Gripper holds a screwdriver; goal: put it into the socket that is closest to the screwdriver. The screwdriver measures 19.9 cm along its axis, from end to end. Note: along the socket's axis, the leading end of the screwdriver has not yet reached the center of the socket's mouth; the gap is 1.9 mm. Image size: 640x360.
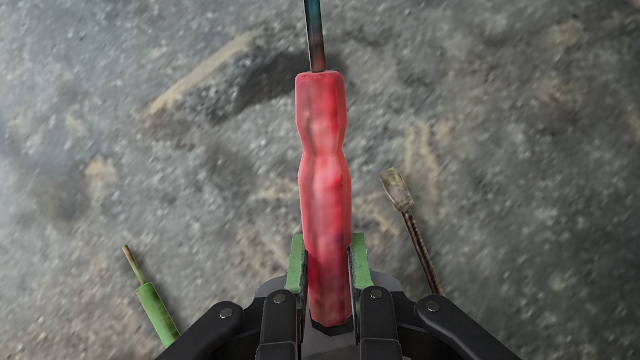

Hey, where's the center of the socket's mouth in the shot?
(335,312)

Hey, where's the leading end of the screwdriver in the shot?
(331,311)

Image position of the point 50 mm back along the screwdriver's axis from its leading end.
(326,234)

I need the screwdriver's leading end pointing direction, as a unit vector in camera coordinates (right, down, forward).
[0.06, 0.91, 0.41]

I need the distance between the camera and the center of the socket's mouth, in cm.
18.6 cm

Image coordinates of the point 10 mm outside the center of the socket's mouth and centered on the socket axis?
(333,299)

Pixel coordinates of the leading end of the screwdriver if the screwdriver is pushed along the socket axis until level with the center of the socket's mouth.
(331,314)

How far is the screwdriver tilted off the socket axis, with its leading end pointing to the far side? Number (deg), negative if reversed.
-1

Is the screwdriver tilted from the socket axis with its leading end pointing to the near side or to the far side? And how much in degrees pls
Near side, 1°

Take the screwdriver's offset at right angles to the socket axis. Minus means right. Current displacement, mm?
2 mm

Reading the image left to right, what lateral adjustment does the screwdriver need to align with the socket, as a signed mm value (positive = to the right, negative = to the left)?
+2 mm

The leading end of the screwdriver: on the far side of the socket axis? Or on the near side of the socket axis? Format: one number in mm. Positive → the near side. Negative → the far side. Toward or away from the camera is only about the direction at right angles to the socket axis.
1

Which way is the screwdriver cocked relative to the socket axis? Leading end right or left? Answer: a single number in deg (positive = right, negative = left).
-4

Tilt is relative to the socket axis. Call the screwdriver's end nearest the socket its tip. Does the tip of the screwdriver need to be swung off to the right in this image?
Yes.
